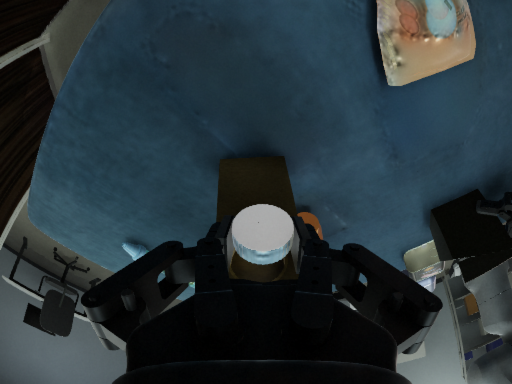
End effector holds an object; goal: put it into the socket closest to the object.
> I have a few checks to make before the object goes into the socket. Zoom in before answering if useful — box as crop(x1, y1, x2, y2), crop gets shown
crop(200, 190, 330, 320)
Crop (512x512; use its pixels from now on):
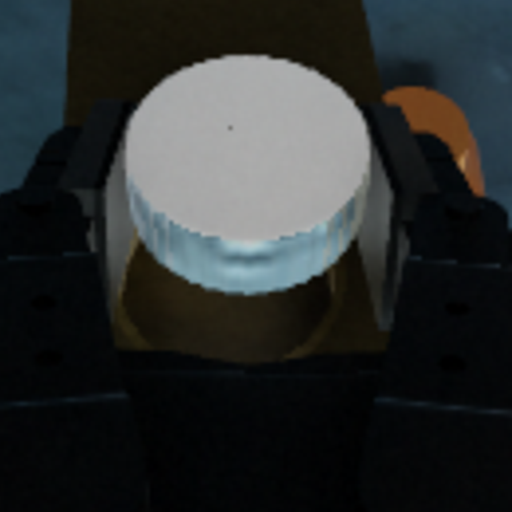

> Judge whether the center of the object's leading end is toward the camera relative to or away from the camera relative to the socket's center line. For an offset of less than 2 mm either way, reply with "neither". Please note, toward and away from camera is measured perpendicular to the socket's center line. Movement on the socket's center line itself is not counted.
away

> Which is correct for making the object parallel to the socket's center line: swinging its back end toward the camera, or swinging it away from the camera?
toward
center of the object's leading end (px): [247, 193]
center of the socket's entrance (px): [226, 270]
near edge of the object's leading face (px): [247, 295]
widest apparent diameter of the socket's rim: 216 px
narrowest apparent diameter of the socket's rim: 192 px
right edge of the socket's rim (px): [334, 270]
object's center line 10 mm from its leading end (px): [247, 156]
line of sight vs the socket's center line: 25 deg
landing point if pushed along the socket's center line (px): [245, 250]
